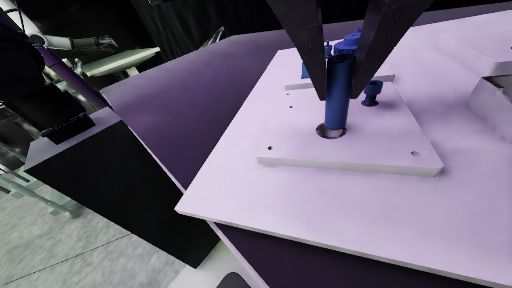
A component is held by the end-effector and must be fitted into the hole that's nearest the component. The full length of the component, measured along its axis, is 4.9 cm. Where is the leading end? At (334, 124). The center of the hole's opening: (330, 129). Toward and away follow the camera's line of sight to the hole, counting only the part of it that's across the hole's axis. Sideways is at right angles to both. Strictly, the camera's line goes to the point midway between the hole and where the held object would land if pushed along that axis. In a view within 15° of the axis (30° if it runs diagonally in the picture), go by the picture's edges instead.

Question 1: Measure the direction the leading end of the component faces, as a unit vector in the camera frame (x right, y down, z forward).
[0.22, 0.75, 0.63]

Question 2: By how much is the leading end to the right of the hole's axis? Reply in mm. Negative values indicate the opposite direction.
2.7

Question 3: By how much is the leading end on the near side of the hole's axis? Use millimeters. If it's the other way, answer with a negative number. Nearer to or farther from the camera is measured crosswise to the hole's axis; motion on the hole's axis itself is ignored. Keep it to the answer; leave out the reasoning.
-3.6

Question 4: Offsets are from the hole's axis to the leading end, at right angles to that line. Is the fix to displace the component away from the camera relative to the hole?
No

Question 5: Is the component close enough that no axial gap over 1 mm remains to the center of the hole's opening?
no

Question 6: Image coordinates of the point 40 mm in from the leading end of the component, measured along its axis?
(339, 72)

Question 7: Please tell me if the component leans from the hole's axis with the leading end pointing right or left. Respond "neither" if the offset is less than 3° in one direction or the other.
neither

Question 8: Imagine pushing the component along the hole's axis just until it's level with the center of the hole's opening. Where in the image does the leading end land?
(334, 127)

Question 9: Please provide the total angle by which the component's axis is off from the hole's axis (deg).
1°
